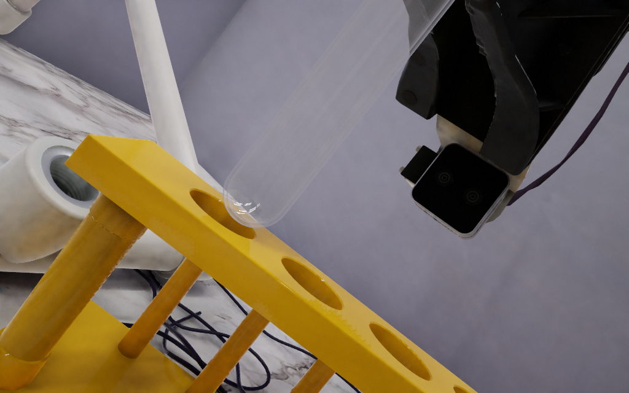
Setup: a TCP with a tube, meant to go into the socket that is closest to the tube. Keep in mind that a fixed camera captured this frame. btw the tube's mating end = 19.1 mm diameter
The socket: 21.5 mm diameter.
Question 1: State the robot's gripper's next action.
Move the tube 4.1 mm to the left and 1.2 mm toward the viewer. Then slide it straight in.

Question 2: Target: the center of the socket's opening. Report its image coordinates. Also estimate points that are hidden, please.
[223, 213]

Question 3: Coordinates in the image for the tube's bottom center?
[236, 220]

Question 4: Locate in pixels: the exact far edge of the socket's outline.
[229, 207]

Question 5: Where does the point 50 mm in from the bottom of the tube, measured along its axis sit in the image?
[346, 80]

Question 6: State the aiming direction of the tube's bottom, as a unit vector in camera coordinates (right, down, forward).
[-0.62, 0.78, 0.07]

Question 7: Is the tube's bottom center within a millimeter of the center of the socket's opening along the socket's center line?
Yes

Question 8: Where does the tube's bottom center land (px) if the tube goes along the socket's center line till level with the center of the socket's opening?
[236, 221]

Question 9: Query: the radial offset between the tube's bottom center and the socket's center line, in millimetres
4.3 mm
